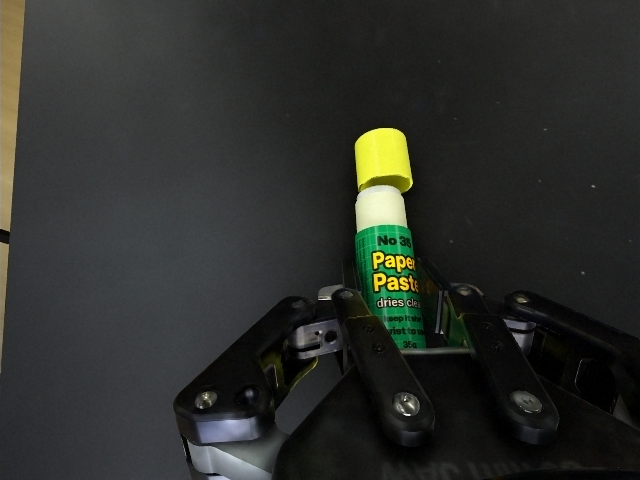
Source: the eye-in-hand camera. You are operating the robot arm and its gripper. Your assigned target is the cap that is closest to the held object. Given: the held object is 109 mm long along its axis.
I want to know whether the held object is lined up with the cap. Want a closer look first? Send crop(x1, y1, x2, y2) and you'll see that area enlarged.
crop(250, 130, 510, 390)
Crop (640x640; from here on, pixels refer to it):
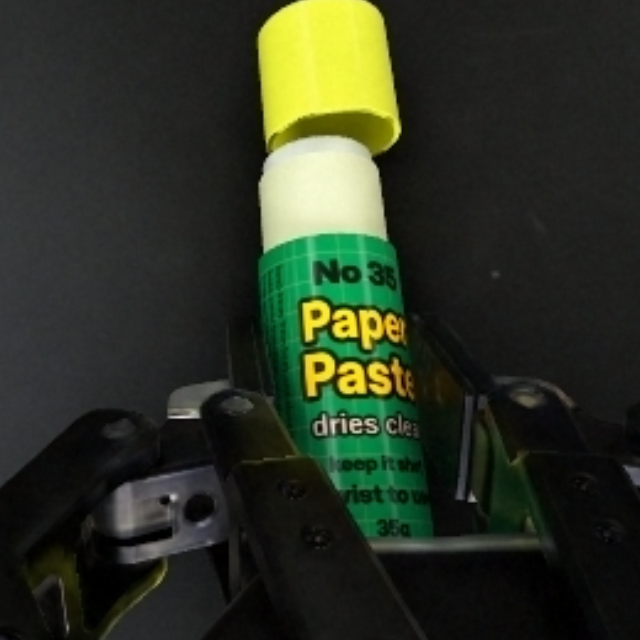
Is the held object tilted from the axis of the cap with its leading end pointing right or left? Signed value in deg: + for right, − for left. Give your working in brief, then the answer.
Leading end at (316, 162)
50 mm back along its center line: (337, 373)
If it were straight, that would be at (339, 376)
The difference has a component of 2.3 px left
At about 4.86 px/mm, that's 2.3 / 4.86 = 0.5 mm
Its rear end leans asin(0.5 / 50) = 1° that way, so its leading end points right
Final answer: 1
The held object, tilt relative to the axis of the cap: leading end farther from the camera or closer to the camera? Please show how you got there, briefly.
If it were straight, the held object would be seen about 65° from end-on
It's seen about 61° from end-on
Its rear end leans 65 - 61 = 4° closer to the camera, so its leading end points farther from the camera
Final answer: farther
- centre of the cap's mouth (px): (332, 141)
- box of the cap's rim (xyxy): [272, 111, 394, 167]
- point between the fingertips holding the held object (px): (330, 357)
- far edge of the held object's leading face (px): (319, 186)
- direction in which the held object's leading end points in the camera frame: [-0.02, -0.93, 0.37]
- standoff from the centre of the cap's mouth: 3.9 mm
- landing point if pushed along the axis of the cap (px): (314, 147)
